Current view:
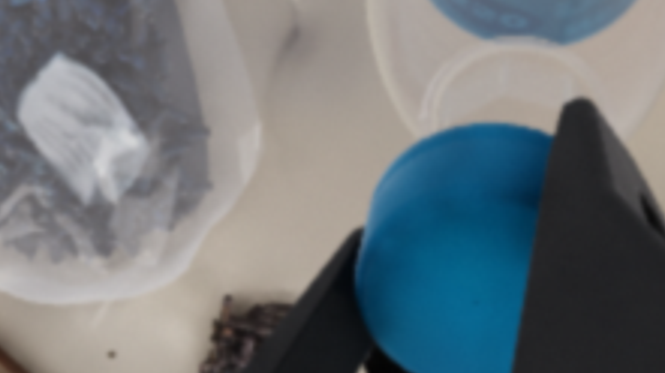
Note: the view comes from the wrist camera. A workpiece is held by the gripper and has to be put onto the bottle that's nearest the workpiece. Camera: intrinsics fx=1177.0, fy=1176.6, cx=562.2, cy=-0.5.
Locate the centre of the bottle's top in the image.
x=515, y=170
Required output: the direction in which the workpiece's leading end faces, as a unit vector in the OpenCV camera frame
[0.01, -0.46, 0.89]
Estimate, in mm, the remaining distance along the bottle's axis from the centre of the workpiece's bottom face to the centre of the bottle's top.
19 mm
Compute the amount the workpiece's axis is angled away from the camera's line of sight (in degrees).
38
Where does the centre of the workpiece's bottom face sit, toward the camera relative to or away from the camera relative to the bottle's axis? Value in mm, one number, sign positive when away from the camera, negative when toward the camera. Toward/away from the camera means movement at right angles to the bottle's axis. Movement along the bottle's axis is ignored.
-2
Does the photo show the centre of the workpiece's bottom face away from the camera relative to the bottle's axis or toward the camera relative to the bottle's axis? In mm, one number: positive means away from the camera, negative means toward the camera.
-2
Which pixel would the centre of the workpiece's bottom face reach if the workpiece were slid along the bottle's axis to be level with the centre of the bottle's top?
x=502, y=155
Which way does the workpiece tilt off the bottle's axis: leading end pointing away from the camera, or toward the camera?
Toward
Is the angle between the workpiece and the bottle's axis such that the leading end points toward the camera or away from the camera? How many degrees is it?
6° toward
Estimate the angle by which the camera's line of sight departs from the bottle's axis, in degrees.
29
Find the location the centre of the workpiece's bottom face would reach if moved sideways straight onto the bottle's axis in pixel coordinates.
x=510, y=242
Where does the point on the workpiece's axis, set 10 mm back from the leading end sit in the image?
x=490, y=277
